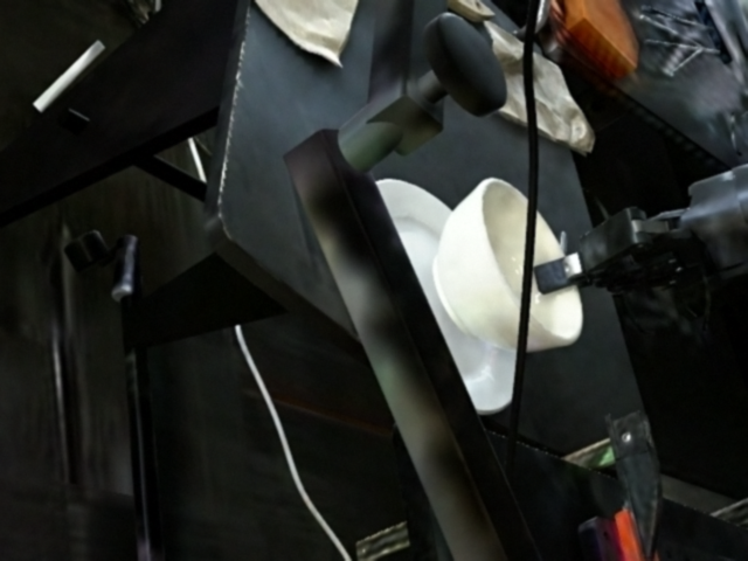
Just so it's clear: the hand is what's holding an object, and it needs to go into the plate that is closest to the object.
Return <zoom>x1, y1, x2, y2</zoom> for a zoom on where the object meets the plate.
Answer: <zoom>230, 121, 670, 561</zoom>
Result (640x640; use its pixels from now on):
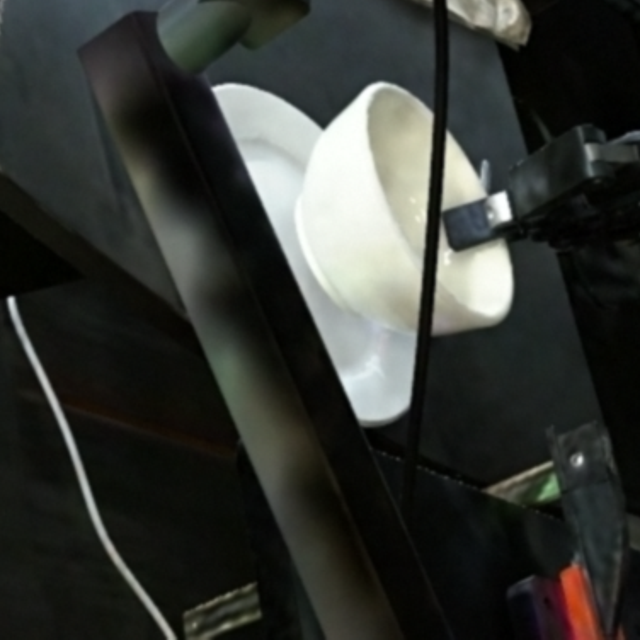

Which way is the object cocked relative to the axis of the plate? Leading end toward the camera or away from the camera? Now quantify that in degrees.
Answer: toward, 4.5°

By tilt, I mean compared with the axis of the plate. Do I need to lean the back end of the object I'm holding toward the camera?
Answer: Yes.
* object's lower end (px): x=337, y=255
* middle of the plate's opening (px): x=310, y=249
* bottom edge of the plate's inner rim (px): x=399, y=404
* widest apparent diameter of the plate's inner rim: 356 px
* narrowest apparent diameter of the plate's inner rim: 172 px
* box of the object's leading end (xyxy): [293, 191, 378, 321]
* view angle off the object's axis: 65.9°
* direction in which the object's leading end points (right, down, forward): [-0.78, 0.43, 0.45]
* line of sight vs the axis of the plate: 60.8°
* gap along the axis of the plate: 10 mm
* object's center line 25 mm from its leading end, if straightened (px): x=375, y=233
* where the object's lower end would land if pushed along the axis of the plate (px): x=321, y=264
